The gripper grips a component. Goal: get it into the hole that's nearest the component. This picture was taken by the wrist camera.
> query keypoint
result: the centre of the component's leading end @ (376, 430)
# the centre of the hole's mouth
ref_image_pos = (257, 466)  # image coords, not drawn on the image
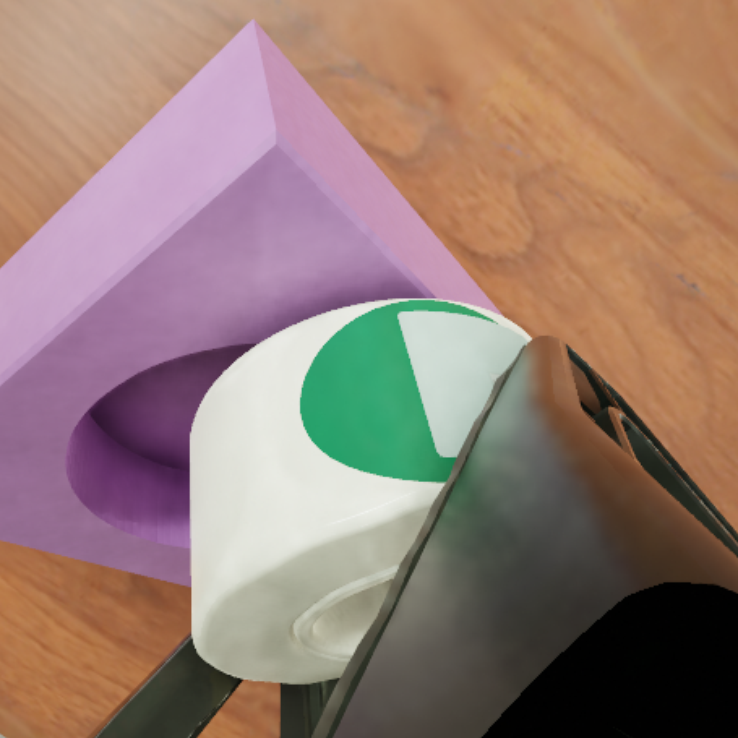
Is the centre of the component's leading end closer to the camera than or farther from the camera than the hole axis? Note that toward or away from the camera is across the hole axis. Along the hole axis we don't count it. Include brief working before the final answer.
Leading end at (376, 430), hole at (257, 466)
Gap along the axis ≈ 3.1 mm
Pushed straight in, it lands at (372, 414)
Its miss has a component of 31.1 px closer to the camera
Scale that way ≈ 3.71 px/mm
Offset = 31.1 / 3.71 = 8.4 mm
Answer: Closer
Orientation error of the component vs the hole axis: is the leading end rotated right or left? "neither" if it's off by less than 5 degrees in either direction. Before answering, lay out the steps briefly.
Leading end at (376, 430)
10 mm back along its center line: (390, 486)
If it were straight, that would be at (391, 486)
The difference has a component of 0.2 px left
At about 7.08 px/mm, that's 0.2 / 7.08 = 0.0 mm
Its rear end leans asin(0.0 / 10) = 0° that way
Answer: neither
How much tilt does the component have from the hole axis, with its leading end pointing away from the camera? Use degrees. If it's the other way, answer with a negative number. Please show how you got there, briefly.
Leading end at (376, 430)
10 mm back along its center line: (390, 486)
If it were straight, that would be at (391, 486)
The difference has a component of 0.3 px farther from the camera
At about 3.68 px/mm, that's 0.3 / 3.68 = 0.1 mm
Its rear end leans asin(0.1 / 10) = 1° that way, so its leading end points closer to the camera
Answer: -1
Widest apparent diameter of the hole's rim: 358 px
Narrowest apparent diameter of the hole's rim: 202 px
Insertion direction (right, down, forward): [-0.21, -0.75, 0.62]
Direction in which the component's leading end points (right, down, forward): [-0.21, -0.76, 0.62]
